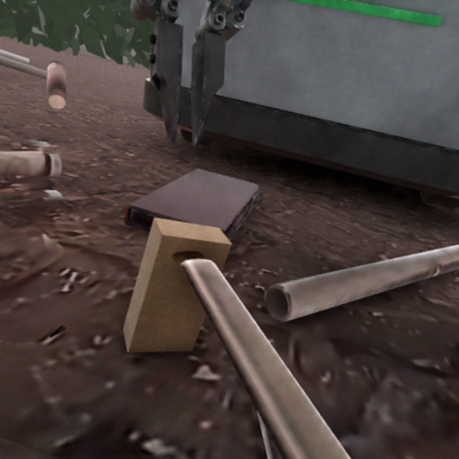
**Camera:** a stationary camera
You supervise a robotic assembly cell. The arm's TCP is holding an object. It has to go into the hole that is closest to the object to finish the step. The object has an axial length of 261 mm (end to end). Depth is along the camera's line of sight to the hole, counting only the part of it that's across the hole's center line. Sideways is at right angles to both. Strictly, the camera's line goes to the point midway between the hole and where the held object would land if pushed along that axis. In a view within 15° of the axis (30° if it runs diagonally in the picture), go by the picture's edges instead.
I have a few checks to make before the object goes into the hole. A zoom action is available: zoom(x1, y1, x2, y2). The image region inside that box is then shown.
zoom(120, 210, 270, 360)
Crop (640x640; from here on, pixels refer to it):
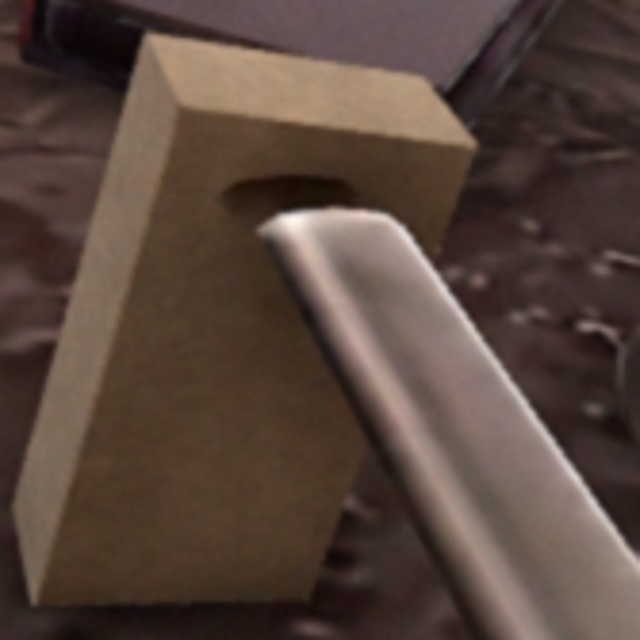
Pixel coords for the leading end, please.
[331, 228]
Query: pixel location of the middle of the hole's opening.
[288, 197]
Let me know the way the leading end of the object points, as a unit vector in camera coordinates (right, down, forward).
[-0.37, -0.40, 0.84]
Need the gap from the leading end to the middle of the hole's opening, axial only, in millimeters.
11.5
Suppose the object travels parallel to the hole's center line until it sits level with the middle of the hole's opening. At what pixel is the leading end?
[295, 166]
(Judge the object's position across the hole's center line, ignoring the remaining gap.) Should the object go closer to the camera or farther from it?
Farther
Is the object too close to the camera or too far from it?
Too close
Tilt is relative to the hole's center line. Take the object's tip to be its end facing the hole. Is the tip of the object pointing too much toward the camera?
No
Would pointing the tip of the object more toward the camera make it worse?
No
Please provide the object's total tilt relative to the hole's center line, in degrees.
2
